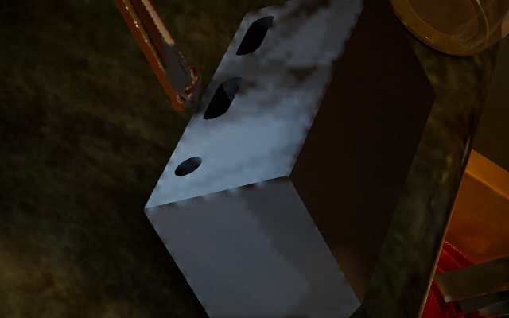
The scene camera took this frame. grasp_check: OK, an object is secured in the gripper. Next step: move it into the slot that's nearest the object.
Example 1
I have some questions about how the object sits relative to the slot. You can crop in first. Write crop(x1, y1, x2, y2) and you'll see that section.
crop(110, 0, 300, 190)
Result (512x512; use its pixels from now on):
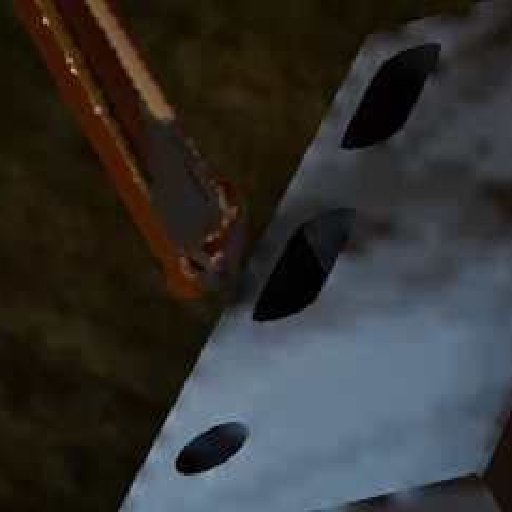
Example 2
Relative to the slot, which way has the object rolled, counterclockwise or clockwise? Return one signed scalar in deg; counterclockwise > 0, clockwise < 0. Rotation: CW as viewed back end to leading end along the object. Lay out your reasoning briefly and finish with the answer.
Across its leading end, its midline runs from [191, 275] to [248, 253]
Matched to the slot, that would run from [193, 271] to [246, 257]
So it's rolled about 12° counterclockwise
=> 12
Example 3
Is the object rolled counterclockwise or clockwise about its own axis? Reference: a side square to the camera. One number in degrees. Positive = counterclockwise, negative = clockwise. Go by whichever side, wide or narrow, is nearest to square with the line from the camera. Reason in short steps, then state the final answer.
Across its leading end, its midline runs from [191, 275] to [248, 253]
Square to the camera, that would run from [191, 280] to [247, 248]
So it's rolled about 21° clockwise
=> -21
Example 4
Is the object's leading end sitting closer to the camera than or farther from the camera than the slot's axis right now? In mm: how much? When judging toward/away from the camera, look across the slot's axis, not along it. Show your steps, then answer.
Leading end at [219, 264], slot at [305, 264]
Gap along the axis ≈ 1.8 mm
Pushed straight in, it lands at [226, 276]
Its miss has a component of 28.3 px farther from the camera
Scale that way ≈ 3.55 px/mm
Offset = 28.3 / 3.55 = 8.0 mm
=> 8.0 mm farther
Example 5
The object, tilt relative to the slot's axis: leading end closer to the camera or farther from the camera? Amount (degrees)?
1° closer
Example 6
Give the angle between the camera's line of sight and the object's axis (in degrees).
66
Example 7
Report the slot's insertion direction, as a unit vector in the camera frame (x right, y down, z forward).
[0.44, 0.77, 0.45]
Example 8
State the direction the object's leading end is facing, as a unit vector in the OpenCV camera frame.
[0.44, 0.78, 0.44]
